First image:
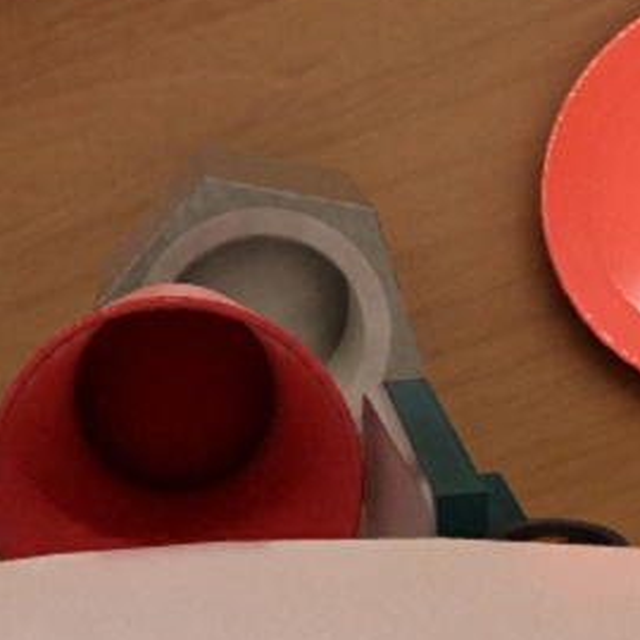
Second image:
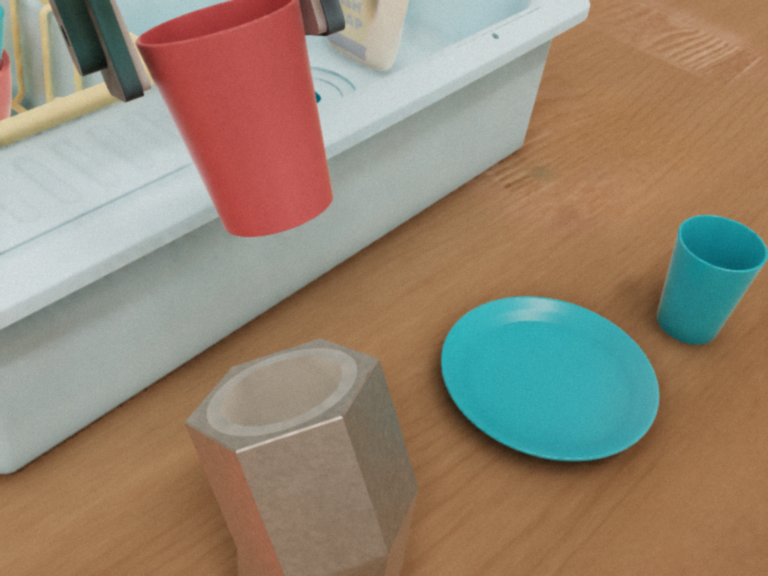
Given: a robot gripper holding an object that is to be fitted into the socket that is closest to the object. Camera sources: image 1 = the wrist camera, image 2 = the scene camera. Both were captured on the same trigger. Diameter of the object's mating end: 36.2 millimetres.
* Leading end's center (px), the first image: [174, 391]
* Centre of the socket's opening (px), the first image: [260, 338]
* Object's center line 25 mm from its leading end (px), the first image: [173, 430]
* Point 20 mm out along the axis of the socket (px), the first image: [266, 367]
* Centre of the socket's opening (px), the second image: [282, 389]
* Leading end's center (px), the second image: [278, 210]
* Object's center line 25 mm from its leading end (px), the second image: [251, 125]
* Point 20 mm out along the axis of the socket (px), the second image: [261, 331]
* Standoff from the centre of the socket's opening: 54.2 mm
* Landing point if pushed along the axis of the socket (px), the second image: [334, 376]
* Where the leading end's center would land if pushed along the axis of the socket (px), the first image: [175, 307]
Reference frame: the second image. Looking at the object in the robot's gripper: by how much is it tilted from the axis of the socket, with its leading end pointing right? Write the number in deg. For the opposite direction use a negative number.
0
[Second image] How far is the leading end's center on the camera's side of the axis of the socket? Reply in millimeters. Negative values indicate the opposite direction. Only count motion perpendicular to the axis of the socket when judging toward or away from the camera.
3.9
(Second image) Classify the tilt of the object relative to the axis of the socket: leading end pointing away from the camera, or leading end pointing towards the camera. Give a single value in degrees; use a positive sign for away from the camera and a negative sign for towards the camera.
5
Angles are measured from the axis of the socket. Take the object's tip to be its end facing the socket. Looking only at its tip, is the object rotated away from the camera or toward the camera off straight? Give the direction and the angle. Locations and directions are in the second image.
Away from the camera, 5°
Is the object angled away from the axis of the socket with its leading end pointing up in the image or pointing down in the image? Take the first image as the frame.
Down
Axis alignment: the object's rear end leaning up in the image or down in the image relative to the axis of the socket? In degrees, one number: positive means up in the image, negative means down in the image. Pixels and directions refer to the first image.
5
